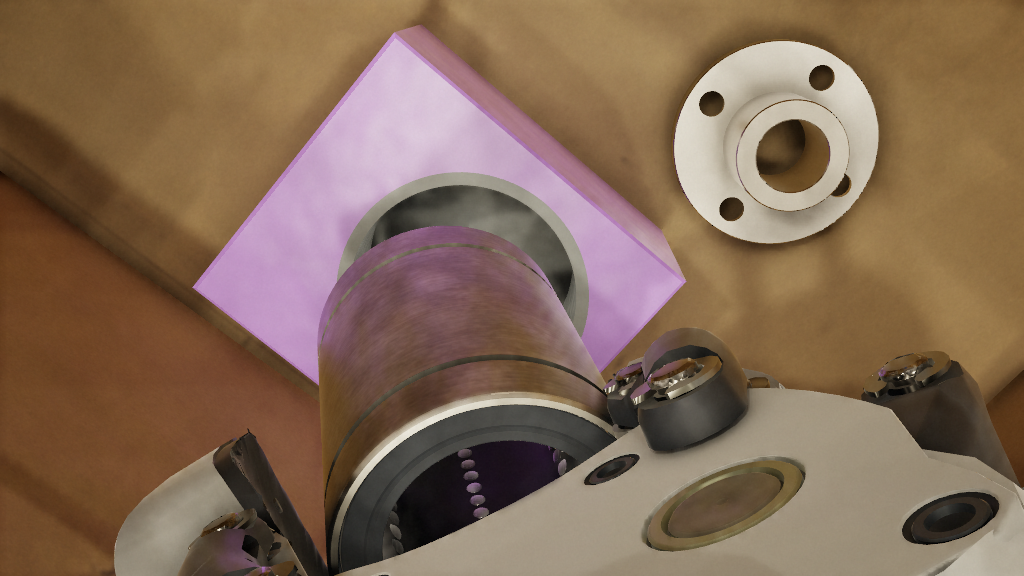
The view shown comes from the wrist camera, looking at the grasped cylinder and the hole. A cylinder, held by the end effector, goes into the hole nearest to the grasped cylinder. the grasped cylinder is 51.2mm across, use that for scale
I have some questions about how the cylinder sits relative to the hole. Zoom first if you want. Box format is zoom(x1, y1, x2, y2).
zoom(190, 46, 720, 576)
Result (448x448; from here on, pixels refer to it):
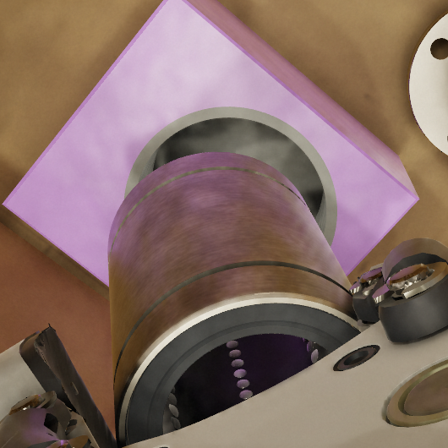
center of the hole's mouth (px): (230, 212)
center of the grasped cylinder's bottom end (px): (212, 247)
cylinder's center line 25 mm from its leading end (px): (226, 297)
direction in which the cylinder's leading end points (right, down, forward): [-0.19, -0.40, 0.90]
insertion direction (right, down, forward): [0.03, -0.27, 0.96]
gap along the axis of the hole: 30 mm
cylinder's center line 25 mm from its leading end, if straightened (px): (201, 284)
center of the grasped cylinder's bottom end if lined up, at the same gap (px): (221, 246)
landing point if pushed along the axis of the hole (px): (222, 214)
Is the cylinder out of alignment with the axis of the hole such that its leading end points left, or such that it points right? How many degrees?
14.0° left
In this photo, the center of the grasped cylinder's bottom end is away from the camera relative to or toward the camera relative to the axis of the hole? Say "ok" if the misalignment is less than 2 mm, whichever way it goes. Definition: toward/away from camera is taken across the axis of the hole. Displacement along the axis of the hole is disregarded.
ok
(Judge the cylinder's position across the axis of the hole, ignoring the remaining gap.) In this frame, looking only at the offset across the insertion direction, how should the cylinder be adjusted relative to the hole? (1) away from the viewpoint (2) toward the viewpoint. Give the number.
2
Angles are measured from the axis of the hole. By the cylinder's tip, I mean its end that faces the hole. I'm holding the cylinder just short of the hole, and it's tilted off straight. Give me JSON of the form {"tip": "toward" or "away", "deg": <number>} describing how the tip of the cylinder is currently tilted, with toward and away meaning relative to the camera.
{"tip": "toward", "deg": 4.3}
